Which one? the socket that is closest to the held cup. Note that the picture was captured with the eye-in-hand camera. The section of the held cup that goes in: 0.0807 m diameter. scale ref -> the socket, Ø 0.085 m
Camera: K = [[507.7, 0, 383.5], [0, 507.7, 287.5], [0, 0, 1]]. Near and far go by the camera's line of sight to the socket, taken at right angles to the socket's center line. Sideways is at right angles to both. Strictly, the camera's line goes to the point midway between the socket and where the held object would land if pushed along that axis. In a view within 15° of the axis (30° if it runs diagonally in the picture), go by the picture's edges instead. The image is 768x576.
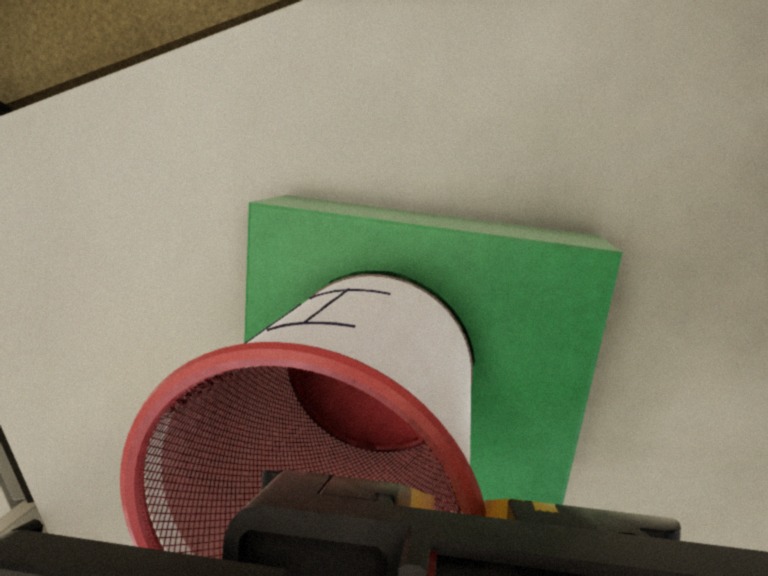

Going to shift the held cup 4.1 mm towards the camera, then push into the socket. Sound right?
Not yet. That move goes the wrong way. Shift the held cup 4.1 mm away from the camera. Then slide it straight in.
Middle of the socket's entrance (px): (377, 364)
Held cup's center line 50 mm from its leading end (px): (344, 426)
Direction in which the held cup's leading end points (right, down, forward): [0.20, -0.25, 0.95]
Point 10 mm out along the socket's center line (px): (373, 373)
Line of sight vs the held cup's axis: 26°
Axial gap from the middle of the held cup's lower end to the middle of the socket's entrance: 10.5 mm
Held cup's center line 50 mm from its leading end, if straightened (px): (344, 425)
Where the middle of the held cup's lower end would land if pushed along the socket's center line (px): (381, 356)
